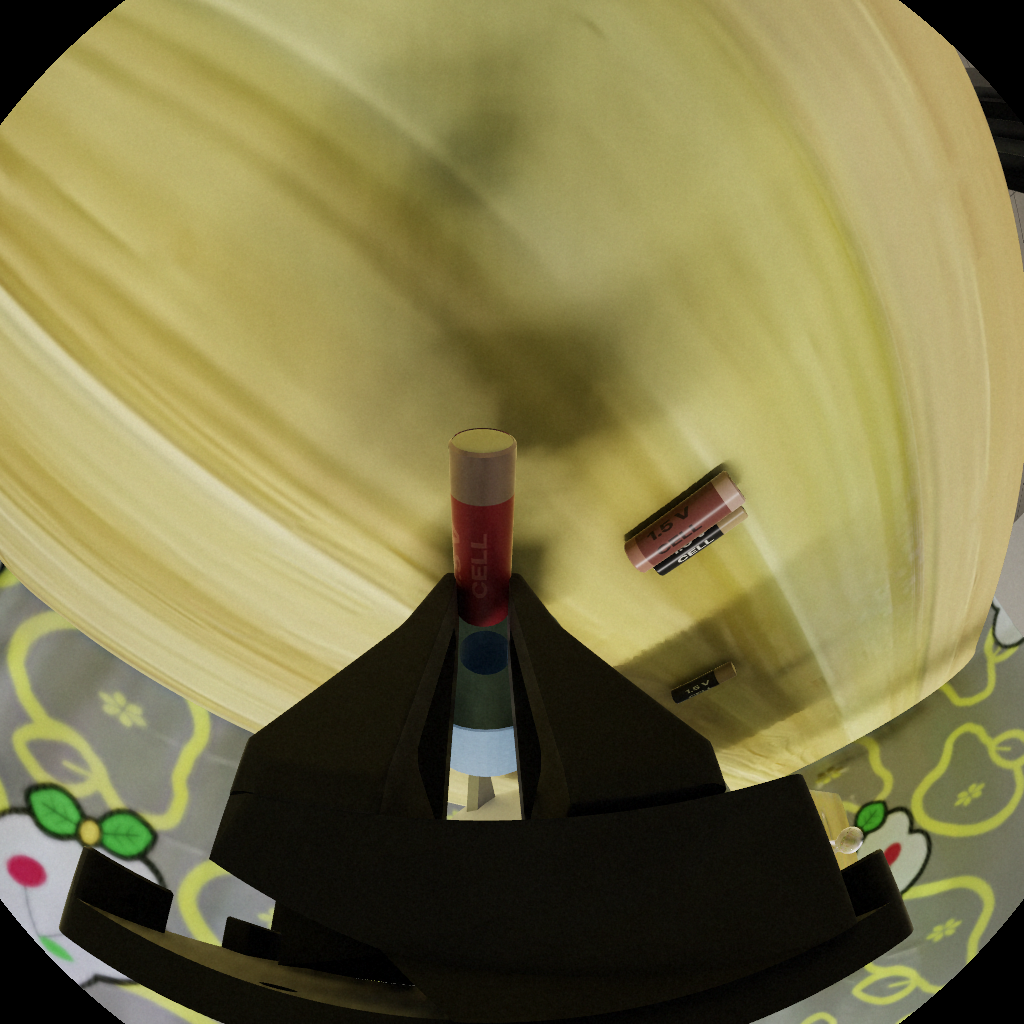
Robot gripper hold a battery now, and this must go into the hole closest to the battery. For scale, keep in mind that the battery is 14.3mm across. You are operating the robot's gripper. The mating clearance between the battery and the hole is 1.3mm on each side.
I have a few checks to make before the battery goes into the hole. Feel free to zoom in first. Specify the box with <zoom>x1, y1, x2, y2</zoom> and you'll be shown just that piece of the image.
<zoom>330, 420, 620, 710</zoom>
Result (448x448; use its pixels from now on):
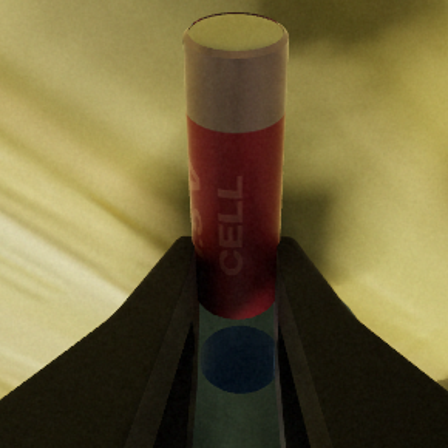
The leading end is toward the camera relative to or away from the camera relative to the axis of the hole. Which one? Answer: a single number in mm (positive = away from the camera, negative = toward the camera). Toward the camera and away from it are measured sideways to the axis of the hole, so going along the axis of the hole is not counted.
-2
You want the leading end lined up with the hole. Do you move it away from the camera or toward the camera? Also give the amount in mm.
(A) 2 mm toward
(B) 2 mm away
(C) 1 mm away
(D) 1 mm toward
B
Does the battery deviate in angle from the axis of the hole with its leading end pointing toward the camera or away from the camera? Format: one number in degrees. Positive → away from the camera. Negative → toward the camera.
-6
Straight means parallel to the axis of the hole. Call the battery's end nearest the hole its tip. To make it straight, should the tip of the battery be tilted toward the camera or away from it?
The tip should be tilted 6° away from the camera.
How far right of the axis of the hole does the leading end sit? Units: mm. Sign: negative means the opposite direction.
-1
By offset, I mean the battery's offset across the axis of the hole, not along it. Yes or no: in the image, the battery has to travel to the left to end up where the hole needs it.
No
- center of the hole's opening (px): (240, 358)
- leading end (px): (236, 296)
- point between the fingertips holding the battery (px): (236, 263)
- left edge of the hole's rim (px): (198, 358)
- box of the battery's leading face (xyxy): [197, 269, 275, 325]
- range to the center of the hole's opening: 14.3 cm
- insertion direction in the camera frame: [-0.04, 0.78, 0.63]
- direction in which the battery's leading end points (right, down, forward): [-0.04, 0.84, 0.55]
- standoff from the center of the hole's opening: 24 mm
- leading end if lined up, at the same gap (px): (240, 286)
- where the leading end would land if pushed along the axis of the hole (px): (237, 367)
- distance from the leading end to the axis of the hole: 2 mm
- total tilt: 6°
